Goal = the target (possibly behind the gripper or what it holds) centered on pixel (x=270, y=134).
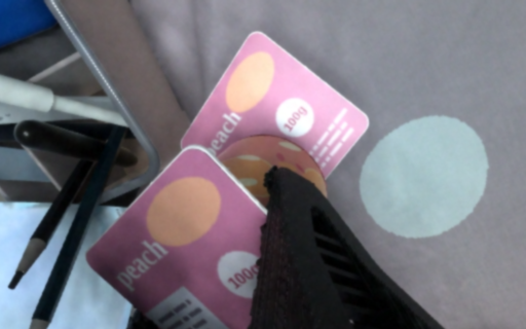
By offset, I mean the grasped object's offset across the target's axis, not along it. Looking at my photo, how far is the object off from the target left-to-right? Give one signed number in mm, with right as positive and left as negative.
+1.9 mm

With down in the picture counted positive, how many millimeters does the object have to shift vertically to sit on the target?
-20.6 mm

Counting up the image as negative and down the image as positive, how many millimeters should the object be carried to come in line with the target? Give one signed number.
-20.6 mm

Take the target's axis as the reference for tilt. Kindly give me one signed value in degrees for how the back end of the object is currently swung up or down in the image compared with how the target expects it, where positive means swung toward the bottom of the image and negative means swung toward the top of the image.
+11°

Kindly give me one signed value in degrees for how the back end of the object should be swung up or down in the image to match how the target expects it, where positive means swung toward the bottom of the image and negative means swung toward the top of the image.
-11°

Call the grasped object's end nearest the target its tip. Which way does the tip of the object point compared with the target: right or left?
Right
